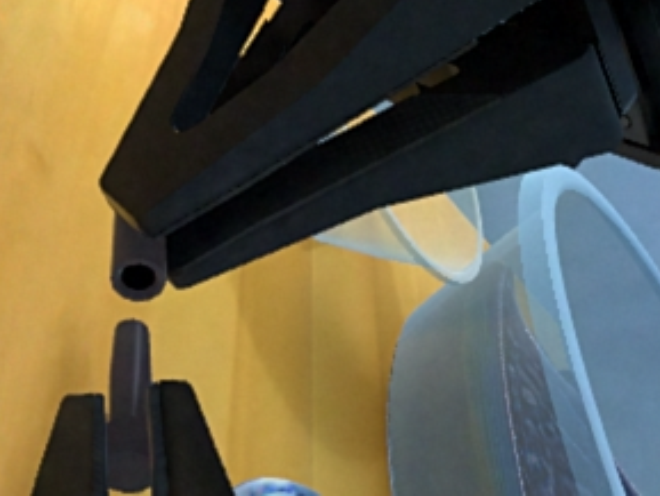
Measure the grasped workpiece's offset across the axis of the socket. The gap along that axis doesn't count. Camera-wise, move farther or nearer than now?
Farther

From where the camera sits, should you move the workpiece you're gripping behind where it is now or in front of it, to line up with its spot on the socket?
Behind

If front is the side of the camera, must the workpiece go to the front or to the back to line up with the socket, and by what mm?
To the back, 10.3 mm.

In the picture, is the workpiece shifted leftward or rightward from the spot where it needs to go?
It's shifted leftward.
